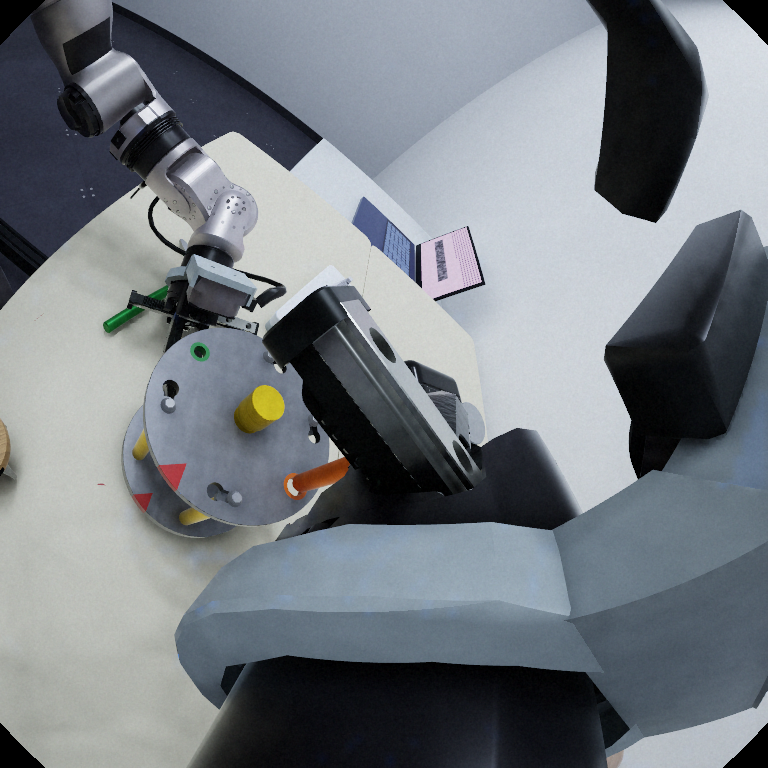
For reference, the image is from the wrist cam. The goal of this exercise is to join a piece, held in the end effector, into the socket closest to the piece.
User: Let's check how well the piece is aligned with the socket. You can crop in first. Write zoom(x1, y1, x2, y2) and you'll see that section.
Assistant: zoom(260, 440, 360, 540)
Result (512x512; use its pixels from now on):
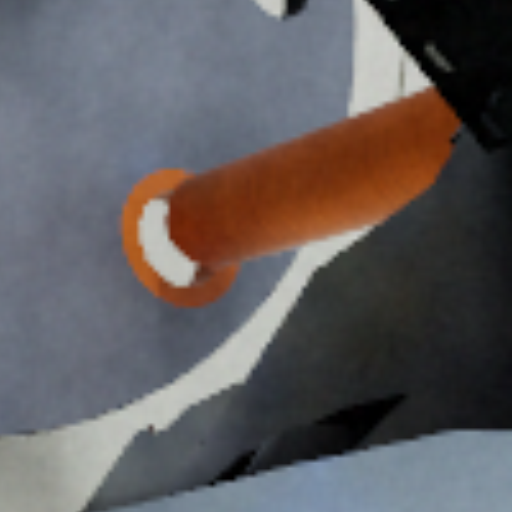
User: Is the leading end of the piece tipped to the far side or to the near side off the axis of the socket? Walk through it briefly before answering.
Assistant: Leading end at (195, 225)
50 mm back along its center line: (412, 155)
If it were straight, that would be at (455, 123)
The difference has a component of 48.0 px to the near side
At about 6.88 px/mm, that's 48.0 / 6.88 = 7.0 mm
Its tail end leans asin(7.0 / 50) = 8° that way, so its leading end points to the far side
Final answer: far side
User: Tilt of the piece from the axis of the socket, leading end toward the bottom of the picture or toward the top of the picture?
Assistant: up
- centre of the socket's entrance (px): (182, 237)
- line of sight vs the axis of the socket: 35°
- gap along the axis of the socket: 3.2 mm
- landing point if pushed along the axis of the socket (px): (181, 230)
